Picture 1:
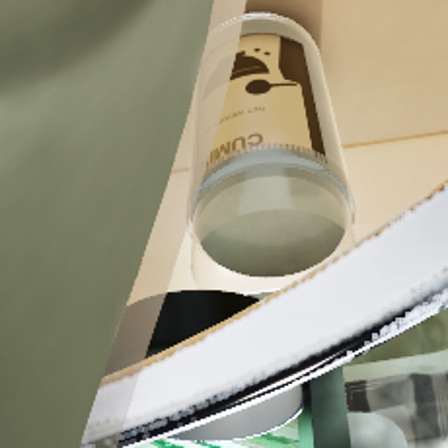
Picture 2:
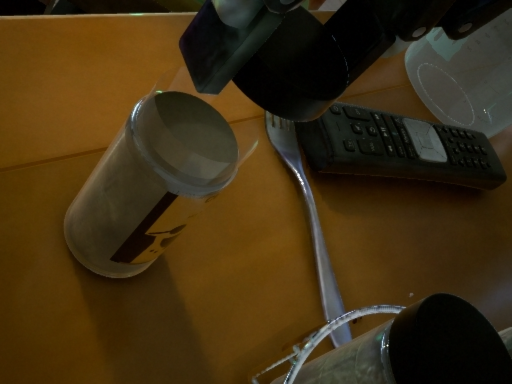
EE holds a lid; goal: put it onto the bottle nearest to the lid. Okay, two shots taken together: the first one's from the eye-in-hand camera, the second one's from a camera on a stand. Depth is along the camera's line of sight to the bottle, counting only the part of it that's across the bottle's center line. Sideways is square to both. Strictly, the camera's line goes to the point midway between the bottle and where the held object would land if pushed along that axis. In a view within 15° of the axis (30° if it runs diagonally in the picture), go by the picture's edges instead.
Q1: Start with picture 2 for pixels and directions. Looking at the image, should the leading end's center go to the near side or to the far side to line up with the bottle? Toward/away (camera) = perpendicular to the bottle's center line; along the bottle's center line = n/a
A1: Near side

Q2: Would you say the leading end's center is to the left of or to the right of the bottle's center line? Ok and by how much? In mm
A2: 6.6 mm right

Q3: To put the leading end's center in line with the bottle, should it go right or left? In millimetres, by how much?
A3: 6.6 mm left
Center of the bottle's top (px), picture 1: (272, 231)
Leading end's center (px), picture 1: (203, 351)
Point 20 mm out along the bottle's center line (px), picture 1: (277, 295)
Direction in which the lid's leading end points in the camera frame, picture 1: [-0.02, -0.64, 0.77]
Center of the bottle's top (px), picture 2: (192, 133)
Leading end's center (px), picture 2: (273, 66)
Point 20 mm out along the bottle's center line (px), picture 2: (221, 98)
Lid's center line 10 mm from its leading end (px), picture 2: (291, 46)
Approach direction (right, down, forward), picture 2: [-0.54, 0.51, 0.67]
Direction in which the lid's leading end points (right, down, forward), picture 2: [-0.54, 0.50, 0.68]
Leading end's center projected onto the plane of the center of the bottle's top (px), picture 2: (225, 123)
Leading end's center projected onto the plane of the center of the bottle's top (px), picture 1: (205, 244)

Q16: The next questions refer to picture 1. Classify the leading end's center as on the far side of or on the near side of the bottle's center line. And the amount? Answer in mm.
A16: 4.0 mm to the far side

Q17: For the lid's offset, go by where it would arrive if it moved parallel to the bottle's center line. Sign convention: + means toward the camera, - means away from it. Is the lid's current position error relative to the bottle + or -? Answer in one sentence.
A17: The error is -.
